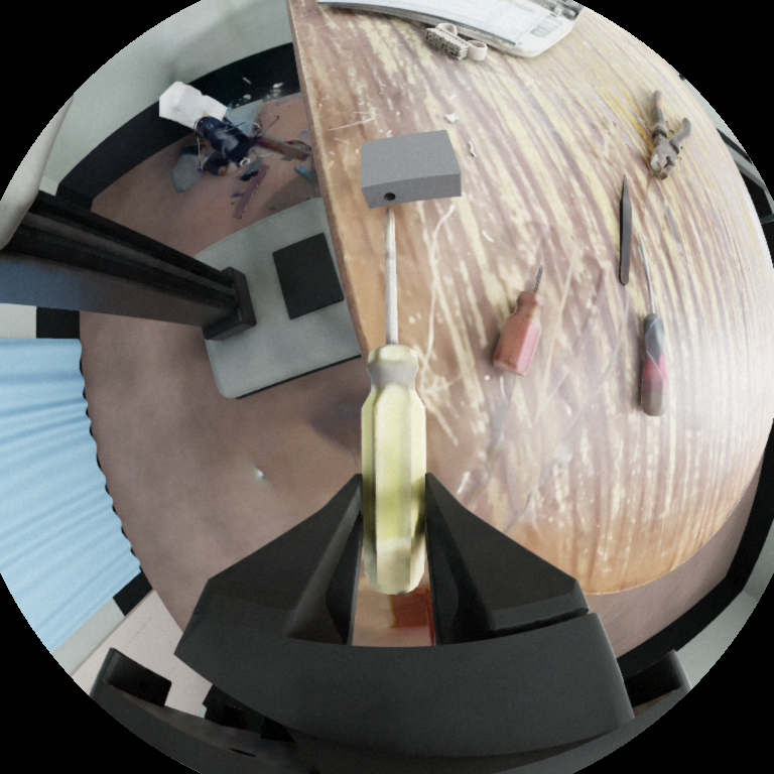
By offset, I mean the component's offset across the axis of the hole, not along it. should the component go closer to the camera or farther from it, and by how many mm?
closer to the camera, 1.6 mm
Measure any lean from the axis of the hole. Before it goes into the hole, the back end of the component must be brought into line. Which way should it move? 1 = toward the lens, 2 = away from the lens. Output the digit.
1
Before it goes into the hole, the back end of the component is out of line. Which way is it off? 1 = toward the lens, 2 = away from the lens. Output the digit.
2
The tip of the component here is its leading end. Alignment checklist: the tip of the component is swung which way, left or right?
right
